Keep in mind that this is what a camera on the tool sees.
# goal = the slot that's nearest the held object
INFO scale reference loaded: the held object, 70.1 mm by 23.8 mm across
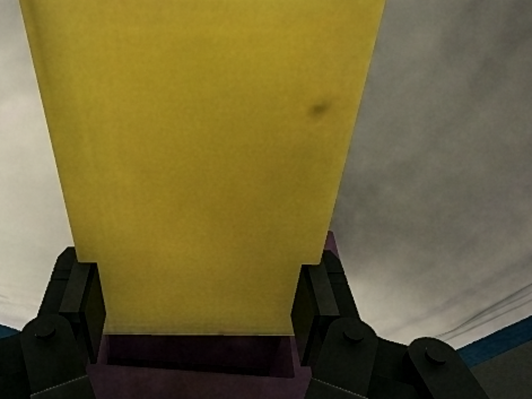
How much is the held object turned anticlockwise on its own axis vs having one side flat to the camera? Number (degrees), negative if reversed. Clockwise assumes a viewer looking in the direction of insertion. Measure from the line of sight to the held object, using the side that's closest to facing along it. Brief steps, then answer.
Across its leading end, its midline runs from (99, 309) to (297, 310)
Square to the camera, that would run from (99, 308) to (297, 310)
So it's rolled about 0°
=> 0
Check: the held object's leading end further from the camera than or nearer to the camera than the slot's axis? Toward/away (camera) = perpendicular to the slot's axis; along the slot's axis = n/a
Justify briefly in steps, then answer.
Leading end at (198, 309), slot at (195, 340)
Gap along the axis ≈ 13.4 mm
Pushed straight in, it lands at (195, 331)
Its miss has a component of 8.6 px further from the camera
Scale that way ≈ 2.22 px/mm
Offset = 8.6 / 2.22 = 3.9 mm
=> Further
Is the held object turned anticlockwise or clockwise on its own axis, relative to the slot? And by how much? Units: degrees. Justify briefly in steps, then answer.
Across its leading end, its midline runs from (99, 309) to (297, 310)
Matched to the slot, that would run from (99, 307) to (297, 312)
So it's rolled about 2° anticlockwise
=> 2° anticlockwise
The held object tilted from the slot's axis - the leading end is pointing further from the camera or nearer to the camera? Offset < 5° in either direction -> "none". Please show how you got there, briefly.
Leading end at (198, 309)
50 mm back along its center line: (199, 190)
If it were straight, that would be at (215, 198)
The difference has a component of 6.7 px further from the camera
At about 2.21 px/mm, that's 6.7 / 2.21 = 3.0 mm
Its tail end leans asin(3.0 / 50) = 3° that way, so its leading end points nearer to the camera
=> none
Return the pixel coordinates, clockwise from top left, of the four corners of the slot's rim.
(103, 305), (287, 320), (295, 378), (90, 363)
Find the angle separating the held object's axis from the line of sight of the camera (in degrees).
42
